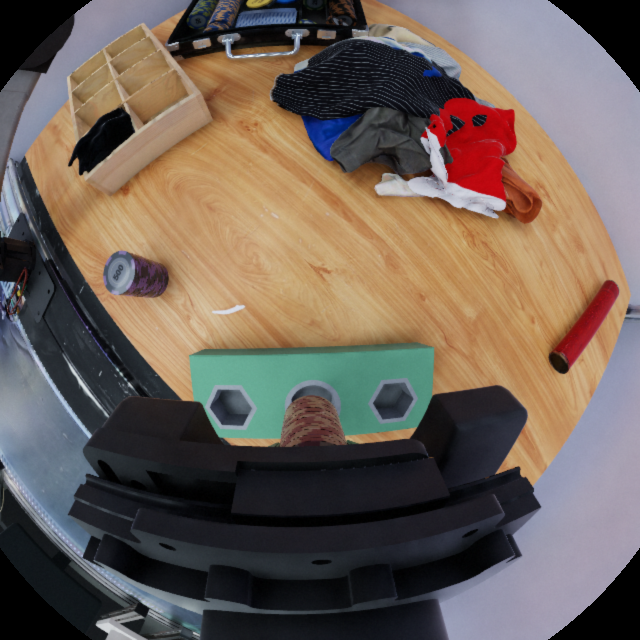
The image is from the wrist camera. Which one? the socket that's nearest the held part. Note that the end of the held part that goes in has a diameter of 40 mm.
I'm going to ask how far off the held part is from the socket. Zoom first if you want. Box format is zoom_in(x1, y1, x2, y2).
zoom_in(260, 320, 390, 450)
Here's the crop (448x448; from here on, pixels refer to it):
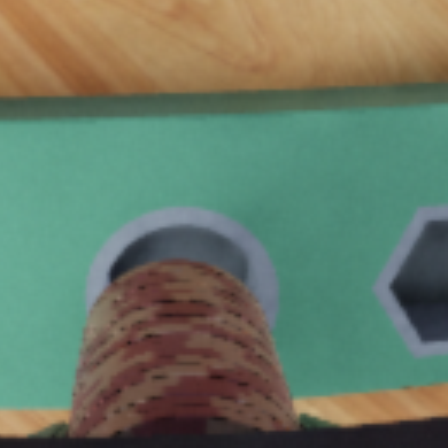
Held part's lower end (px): [176, 345]
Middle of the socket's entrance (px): [182, 300]
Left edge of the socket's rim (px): [103, 308]
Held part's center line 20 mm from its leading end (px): [179, 388]
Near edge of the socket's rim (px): [174, 225]
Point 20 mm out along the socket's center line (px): [186, 329]
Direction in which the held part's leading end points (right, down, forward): [-0.06, -0.06, 1.00]
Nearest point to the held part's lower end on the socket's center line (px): [191, 369]
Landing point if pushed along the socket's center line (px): [169, 280]
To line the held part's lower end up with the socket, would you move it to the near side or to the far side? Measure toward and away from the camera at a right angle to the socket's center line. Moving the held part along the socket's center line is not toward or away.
Far side
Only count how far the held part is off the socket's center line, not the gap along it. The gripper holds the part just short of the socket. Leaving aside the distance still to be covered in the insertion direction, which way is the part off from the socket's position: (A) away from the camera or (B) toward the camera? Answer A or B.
B
